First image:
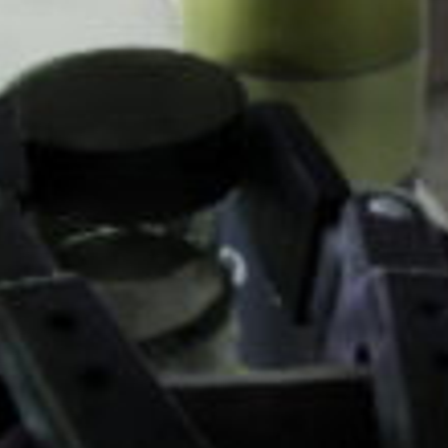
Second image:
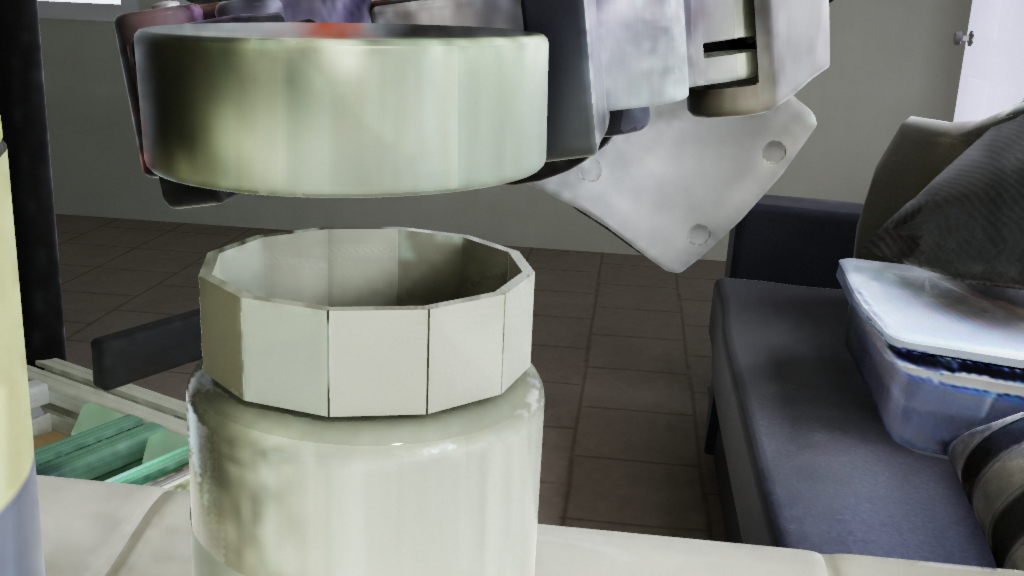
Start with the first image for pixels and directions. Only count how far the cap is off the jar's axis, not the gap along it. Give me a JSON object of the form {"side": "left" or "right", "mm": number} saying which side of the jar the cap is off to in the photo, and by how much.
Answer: {"side": "right", "mm": 2}
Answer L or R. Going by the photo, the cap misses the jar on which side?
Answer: R
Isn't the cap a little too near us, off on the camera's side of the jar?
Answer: No
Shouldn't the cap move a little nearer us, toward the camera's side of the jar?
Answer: Yes
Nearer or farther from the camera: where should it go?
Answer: nearer
